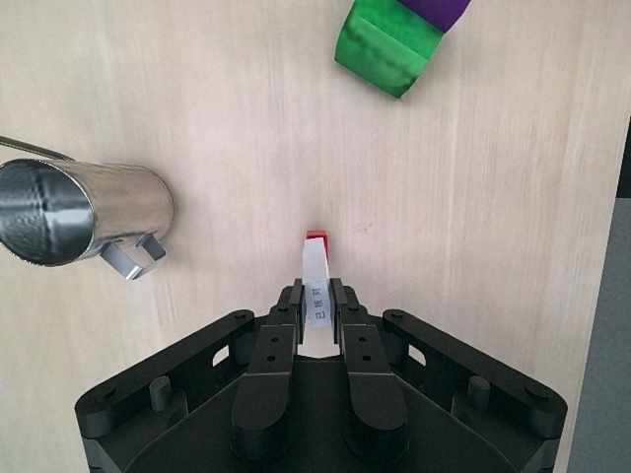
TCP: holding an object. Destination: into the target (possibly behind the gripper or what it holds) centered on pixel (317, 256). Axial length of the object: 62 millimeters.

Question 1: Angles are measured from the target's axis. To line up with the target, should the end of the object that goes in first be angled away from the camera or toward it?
away
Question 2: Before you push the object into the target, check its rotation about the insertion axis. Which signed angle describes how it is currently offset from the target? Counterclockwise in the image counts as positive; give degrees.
+8°
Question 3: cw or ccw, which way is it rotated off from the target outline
ccw
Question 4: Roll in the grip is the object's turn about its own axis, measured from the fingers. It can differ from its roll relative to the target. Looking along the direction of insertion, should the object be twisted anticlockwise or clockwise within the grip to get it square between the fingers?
clockwise
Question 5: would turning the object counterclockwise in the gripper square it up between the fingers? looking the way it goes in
no
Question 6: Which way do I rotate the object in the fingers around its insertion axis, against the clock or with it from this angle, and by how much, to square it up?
With the clock, 9°
